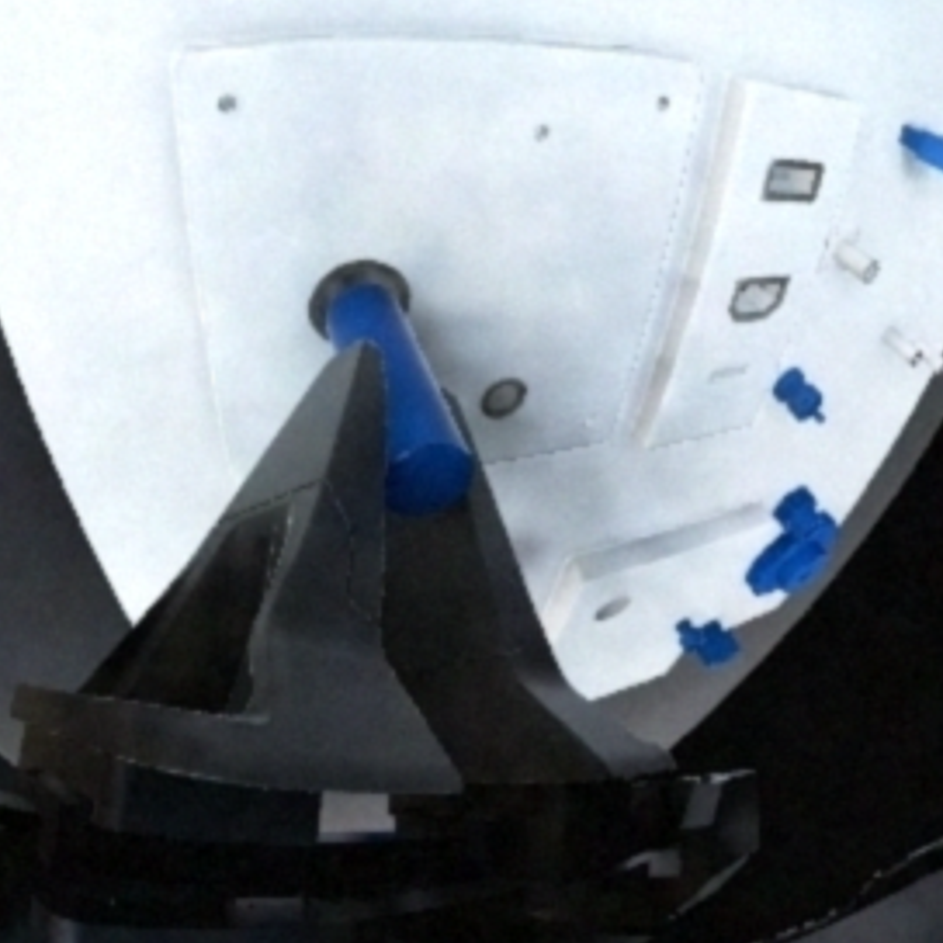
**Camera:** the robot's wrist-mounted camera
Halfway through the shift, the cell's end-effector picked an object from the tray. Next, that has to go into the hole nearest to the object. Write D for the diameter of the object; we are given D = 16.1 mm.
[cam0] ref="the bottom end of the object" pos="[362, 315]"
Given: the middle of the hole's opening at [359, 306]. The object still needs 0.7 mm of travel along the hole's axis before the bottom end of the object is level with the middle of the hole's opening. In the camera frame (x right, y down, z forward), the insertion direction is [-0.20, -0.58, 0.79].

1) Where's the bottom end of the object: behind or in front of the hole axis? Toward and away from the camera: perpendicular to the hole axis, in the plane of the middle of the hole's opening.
Behind
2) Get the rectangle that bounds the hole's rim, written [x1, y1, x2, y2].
[319, 271, 398, 340]
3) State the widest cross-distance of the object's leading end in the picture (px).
75
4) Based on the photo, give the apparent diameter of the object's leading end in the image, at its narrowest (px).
62
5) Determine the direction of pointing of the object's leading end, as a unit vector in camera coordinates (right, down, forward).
[-0.20, -0.57, 0.79]
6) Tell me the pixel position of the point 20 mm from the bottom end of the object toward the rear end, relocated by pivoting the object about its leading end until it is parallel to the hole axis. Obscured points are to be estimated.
[383, 371]
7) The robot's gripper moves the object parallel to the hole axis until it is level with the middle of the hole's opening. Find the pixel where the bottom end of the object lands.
[361, 313]
